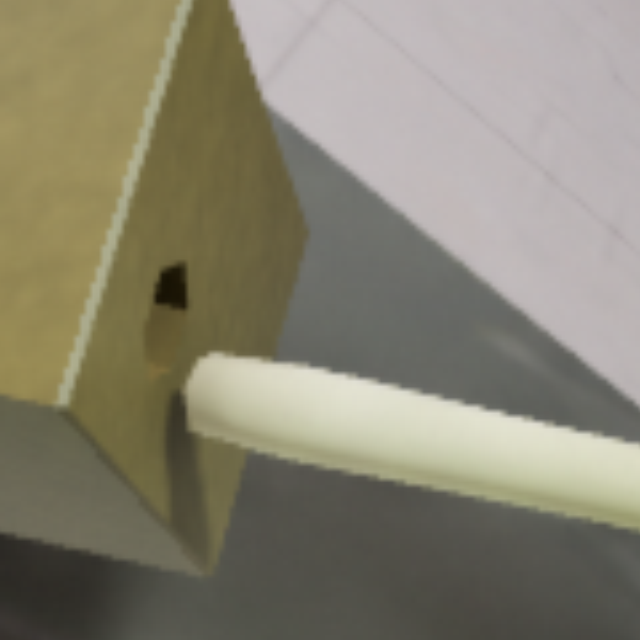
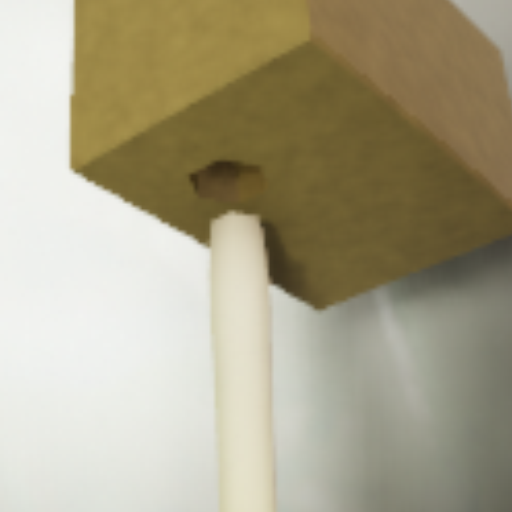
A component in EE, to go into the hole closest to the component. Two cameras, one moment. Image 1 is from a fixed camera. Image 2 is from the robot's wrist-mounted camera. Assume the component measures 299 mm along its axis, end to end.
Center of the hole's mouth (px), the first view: (166, 321)
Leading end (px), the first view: (183, 387)
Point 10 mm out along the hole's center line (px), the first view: (311, 353)
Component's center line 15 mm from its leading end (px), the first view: (393, 433)
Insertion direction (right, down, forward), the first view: [-0.98, -0.22, -0.01]
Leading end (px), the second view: (236, 216)
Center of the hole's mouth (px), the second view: (229, 182)
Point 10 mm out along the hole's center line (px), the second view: (233, 261)
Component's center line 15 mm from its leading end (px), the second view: (241, 335)
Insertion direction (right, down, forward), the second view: [-0.03, -0.93, 0.37]
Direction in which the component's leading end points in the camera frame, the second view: [-0.02, -0.93, 0.38]
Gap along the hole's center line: 1.0 mm
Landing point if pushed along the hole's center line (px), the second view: (236, 209)
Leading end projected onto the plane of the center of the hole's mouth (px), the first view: (169, 384)

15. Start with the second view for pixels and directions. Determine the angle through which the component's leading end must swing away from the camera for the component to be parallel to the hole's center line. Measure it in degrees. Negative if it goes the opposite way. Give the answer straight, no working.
-1

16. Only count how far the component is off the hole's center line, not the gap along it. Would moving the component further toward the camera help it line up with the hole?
Yes

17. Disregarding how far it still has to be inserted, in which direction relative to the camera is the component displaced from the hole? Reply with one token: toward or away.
away
